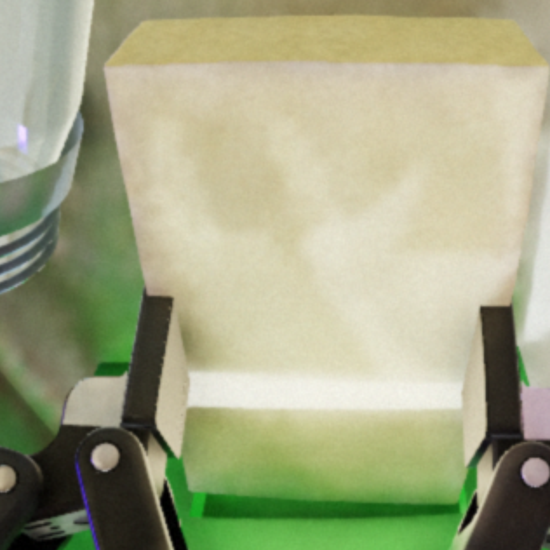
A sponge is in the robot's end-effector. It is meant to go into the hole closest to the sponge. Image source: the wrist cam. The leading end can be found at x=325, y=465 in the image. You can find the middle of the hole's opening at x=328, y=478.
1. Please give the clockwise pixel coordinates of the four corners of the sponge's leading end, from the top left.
x=204, y=423, x=451, y=432, x=458, y=505, x=188, y=494
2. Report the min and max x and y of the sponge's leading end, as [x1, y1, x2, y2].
[188, 423, 458, 505]
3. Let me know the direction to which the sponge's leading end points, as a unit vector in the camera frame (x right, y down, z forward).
[0.07, 0.83, 0.55]
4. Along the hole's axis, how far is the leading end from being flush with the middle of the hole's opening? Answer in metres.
0.0057 m
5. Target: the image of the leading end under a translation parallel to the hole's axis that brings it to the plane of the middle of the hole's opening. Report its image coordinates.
x=326, y=478
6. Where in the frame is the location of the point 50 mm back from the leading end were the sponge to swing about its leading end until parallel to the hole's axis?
x=312, y=312
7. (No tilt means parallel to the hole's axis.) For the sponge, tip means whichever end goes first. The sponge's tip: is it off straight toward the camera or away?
Away, by 4°.
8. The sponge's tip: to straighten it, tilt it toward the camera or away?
Toward, by 4°.
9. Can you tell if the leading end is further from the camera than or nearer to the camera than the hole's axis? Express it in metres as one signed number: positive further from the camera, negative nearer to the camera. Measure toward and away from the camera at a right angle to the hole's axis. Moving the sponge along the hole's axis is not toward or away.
-0.0002
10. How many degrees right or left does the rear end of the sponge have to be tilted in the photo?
4° left.
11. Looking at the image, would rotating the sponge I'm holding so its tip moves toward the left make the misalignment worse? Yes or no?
Yes
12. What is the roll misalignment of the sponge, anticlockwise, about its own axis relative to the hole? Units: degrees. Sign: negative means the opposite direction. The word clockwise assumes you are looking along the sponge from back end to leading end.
-1
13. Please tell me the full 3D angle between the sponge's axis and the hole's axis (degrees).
5°
